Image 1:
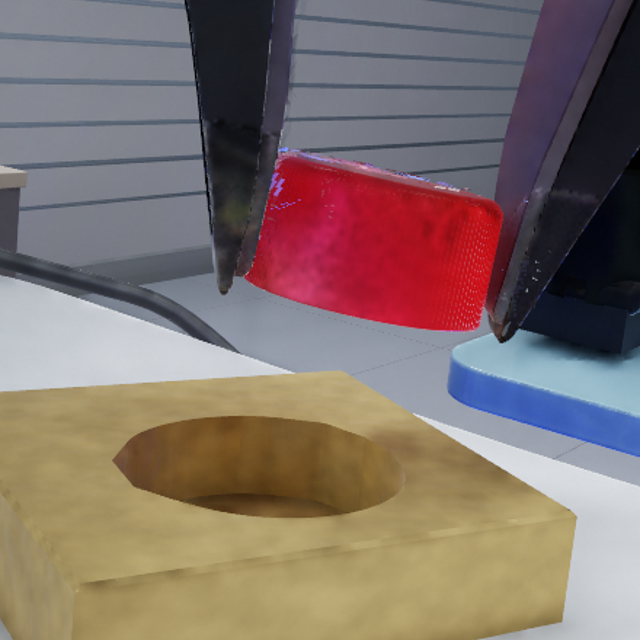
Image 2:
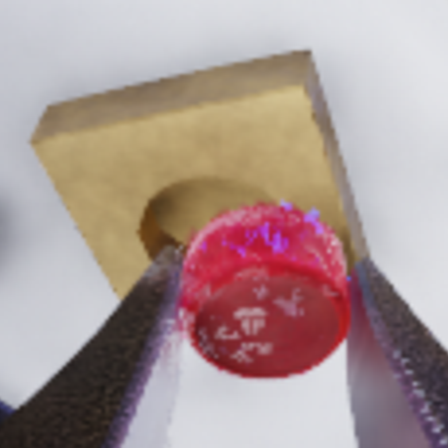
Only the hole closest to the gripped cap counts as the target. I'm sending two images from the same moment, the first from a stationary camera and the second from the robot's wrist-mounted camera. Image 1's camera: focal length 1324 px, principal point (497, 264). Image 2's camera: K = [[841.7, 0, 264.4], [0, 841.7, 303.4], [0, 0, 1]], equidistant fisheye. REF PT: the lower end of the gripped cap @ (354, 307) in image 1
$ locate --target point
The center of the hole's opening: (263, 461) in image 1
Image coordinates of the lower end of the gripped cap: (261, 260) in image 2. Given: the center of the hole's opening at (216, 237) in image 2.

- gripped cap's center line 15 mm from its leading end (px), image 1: (379, 196)
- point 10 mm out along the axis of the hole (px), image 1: (270, 384)
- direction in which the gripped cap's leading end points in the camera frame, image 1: [-0.23, 0.97, 0.08]
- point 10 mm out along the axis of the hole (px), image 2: (209, 269)
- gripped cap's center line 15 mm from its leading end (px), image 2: (263, 313)
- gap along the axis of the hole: 17.5 mm
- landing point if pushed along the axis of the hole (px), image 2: (271, 203)
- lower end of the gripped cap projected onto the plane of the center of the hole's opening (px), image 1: (341, 432)
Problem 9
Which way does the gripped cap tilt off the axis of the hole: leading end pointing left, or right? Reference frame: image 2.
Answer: left
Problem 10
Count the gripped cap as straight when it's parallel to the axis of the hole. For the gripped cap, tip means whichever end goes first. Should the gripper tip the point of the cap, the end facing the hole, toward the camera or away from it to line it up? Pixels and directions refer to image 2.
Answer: Toward the camera
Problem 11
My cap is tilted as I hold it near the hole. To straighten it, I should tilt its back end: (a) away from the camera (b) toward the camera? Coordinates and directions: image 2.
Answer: a
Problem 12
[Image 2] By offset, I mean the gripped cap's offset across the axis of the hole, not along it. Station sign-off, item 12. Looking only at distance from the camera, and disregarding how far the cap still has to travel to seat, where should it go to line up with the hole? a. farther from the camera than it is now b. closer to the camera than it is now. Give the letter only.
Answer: a
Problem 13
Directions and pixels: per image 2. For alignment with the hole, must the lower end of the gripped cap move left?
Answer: yes
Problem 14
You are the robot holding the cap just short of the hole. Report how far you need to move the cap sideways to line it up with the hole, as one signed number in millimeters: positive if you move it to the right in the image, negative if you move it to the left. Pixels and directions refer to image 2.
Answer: -10.2 mm
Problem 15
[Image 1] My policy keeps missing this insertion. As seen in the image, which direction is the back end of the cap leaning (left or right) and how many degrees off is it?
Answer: Right, 7 degrees
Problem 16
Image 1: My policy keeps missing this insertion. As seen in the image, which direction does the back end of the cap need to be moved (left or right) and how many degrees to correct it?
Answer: Left, 7 degrees
